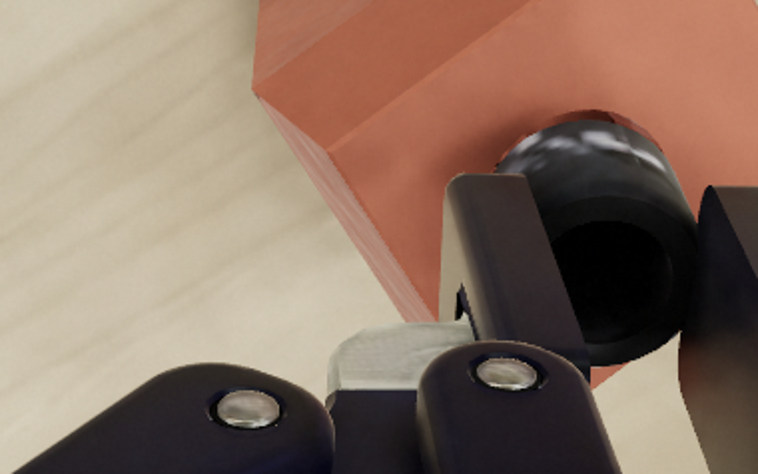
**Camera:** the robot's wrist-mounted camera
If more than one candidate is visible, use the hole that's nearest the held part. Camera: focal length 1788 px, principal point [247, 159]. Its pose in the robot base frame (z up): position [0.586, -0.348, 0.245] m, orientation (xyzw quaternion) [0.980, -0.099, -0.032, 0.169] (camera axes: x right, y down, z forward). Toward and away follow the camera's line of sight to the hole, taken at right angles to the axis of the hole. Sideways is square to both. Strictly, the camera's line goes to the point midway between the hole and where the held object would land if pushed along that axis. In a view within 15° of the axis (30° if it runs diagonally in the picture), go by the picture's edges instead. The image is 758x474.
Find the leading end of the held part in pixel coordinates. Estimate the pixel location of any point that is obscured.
[580, 210]

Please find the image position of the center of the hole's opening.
[575, 214]

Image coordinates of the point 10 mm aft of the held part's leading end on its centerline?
[593, 252]

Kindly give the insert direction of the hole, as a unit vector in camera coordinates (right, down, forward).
[-0.29, -0.28, 0.92]

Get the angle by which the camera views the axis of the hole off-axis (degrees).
33.0

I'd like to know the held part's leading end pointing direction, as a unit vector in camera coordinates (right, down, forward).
[0.05, -0.39, 0.92]

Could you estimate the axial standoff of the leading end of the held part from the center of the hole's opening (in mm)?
7.0

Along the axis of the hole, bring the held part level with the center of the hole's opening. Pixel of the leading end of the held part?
[550, 190]

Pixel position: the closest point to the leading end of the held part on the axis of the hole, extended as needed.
[606, 235]

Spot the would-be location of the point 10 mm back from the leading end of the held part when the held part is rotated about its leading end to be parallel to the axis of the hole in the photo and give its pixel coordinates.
[627, 241]

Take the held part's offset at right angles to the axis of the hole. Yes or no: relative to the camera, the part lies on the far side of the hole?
No

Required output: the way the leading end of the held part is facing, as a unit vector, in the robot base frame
[0.03, 0.05, -1.00]

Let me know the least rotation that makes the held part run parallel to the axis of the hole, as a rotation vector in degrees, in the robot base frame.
[-1, 21, 1]

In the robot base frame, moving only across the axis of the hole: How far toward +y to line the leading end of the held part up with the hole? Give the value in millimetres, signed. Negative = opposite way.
-3.6

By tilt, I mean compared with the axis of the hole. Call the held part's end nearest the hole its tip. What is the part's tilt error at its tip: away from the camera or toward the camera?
The tip is off by 13.0° away from the camera.

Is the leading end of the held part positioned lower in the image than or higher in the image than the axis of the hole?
higher

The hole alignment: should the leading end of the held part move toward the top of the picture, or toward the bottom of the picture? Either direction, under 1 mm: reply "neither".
neither
